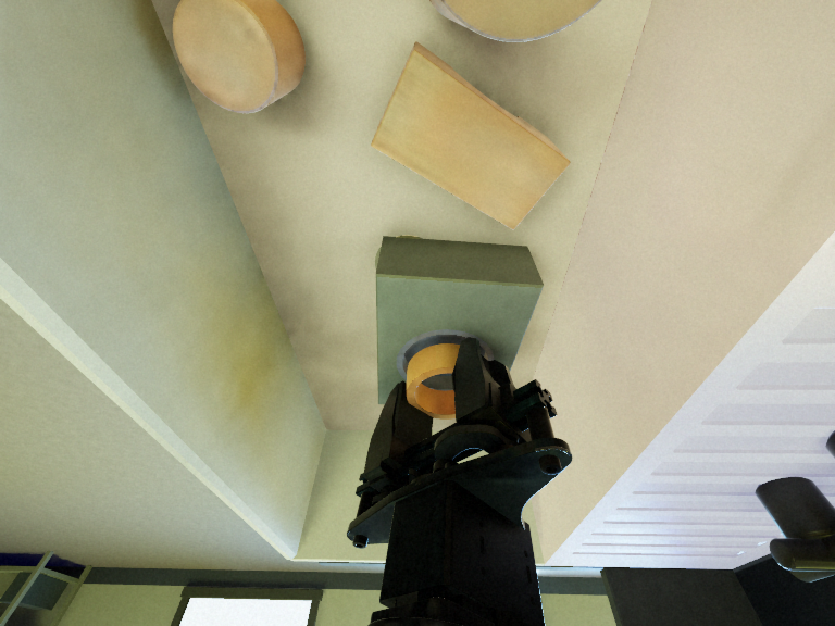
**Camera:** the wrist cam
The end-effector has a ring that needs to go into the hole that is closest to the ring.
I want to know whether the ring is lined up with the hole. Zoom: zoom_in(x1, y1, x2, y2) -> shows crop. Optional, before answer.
zoom_in(340, 270, 520, 450)
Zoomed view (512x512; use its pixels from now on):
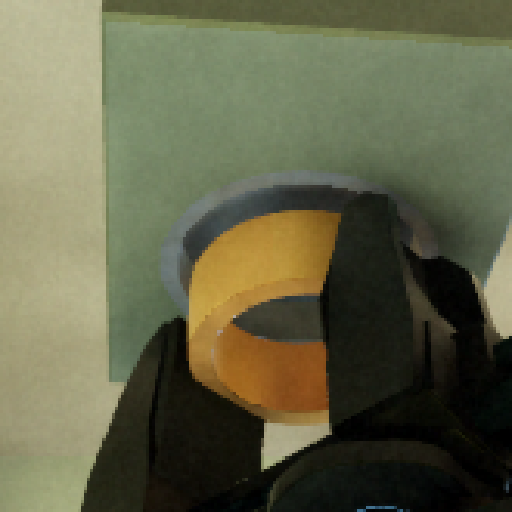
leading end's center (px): (300, 288)
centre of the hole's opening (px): (298, 268)
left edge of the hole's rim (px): (177, 273)
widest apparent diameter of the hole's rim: 244 px
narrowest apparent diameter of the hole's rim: 156 px
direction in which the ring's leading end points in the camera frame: [0.01, -0.63, 0.78]
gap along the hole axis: 2.6 mm
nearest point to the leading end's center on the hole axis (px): (298, 279)
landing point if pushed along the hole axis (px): (300, 277)
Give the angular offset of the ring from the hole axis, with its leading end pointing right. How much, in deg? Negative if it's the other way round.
-1
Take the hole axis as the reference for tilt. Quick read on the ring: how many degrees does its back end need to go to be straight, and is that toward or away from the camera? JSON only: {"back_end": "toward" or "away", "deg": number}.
{"back_end": "away", "deg": 3}
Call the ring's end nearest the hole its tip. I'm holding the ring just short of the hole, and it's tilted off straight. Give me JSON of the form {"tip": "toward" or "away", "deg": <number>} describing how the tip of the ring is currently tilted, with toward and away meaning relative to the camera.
{"tip": "away", "deg": 3}
